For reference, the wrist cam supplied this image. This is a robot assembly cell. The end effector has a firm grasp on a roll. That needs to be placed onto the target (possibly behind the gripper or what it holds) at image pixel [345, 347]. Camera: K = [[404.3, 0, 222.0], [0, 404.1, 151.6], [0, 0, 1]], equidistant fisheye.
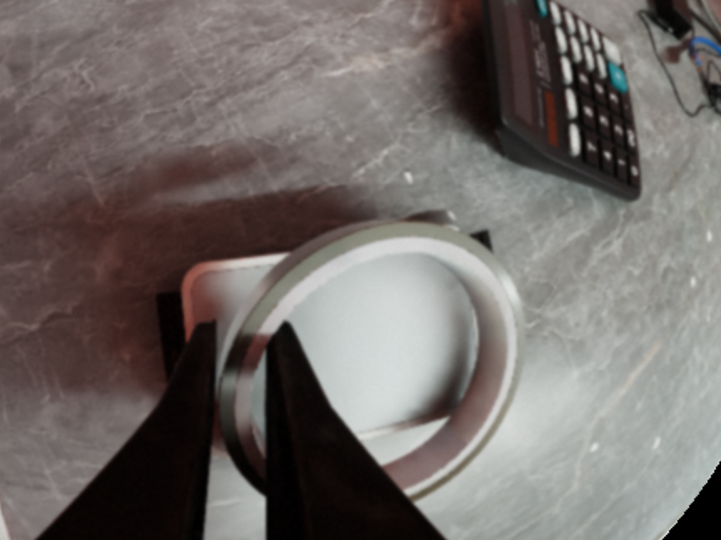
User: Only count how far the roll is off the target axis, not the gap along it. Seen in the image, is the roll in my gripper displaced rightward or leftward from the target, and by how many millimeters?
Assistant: Rightward, 6 mm
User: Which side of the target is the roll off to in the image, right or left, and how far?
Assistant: Right, 6 mm
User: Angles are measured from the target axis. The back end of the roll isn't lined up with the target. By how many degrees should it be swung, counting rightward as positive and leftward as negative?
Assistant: -5°
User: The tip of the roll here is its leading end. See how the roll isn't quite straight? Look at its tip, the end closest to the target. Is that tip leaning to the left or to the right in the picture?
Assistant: Left
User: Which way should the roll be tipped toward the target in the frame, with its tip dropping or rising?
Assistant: dropping
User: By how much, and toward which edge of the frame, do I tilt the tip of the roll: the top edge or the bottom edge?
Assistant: 11° toward the bottom edge
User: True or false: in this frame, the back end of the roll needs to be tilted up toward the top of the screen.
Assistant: True
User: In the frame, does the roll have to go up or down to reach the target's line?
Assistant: It has to go up in the frame.
